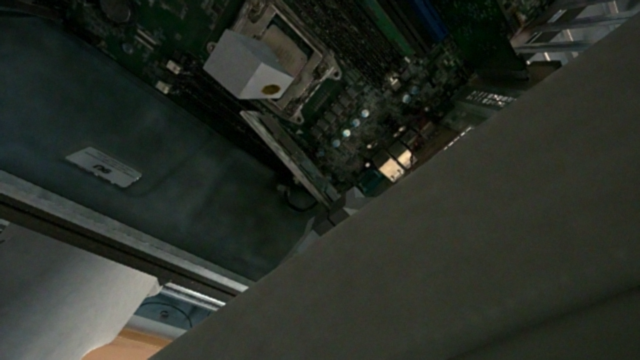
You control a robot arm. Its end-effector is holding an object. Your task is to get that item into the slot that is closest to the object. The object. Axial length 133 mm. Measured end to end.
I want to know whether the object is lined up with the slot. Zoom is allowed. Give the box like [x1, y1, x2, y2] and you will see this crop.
[100, 20, 360, 280]
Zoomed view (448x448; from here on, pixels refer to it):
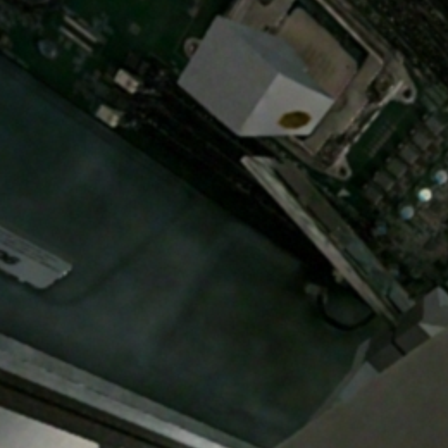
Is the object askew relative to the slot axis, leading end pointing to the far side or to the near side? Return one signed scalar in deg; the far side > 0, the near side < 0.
5
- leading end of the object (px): x=268, y=159
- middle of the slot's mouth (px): x=296, y=120
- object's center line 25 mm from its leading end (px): x=326, y=225
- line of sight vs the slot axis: 78°
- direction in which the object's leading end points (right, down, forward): [-0.66, -0.75, -0.12]
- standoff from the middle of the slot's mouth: 6.8 mm
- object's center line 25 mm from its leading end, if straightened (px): x=335, y=216
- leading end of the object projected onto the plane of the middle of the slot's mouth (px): x=249, y=143
